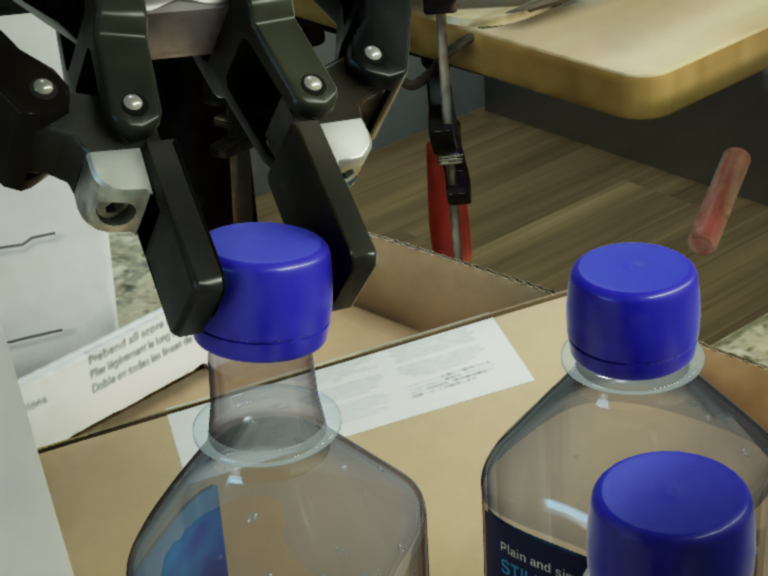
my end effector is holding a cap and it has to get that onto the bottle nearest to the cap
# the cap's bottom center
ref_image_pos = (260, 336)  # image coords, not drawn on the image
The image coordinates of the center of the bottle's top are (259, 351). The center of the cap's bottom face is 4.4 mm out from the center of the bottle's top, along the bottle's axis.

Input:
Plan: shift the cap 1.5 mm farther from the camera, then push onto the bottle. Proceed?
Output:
Not yet. Swing the cap's top 6° left and 5° closer to the camera, pivoting on its bottom. Then make that move, and guide it straight on.
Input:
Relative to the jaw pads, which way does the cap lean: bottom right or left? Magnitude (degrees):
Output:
left, 1°
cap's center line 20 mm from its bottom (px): (262, 249)
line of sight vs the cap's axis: 67°
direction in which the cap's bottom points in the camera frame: [-0.04, 0.93, 0.37]
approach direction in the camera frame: [0.06, 0.89, 0.46]
